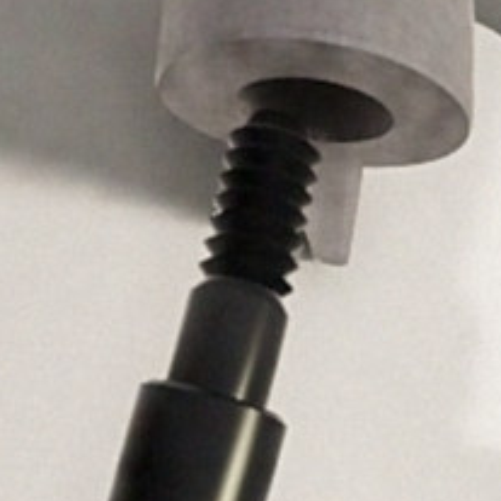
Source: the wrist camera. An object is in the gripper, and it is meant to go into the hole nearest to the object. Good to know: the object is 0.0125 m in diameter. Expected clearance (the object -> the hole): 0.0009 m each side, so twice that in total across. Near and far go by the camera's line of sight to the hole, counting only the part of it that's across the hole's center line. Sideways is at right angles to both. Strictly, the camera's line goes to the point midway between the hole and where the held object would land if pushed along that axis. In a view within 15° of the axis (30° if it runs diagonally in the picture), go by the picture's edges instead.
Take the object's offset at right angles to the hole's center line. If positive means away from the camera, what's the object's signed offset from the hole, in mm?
-3 mm

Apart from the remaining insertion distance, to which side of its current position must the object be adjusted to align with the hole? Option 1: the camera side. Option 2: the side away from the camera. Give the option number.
2

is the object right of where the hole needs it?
no

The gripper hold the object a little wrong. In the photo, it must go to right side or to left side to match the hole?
Right side

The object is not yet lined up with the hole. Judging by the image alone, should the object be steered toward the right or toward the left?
Toward the right

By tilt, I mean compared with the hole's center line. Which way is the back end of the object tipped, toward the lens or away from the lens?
Toward the lens

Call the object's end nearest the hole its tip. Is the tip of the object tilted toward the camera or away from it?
away

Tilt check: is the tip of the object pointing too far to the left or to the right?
right

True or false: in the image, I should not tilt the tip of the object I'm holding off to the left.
False
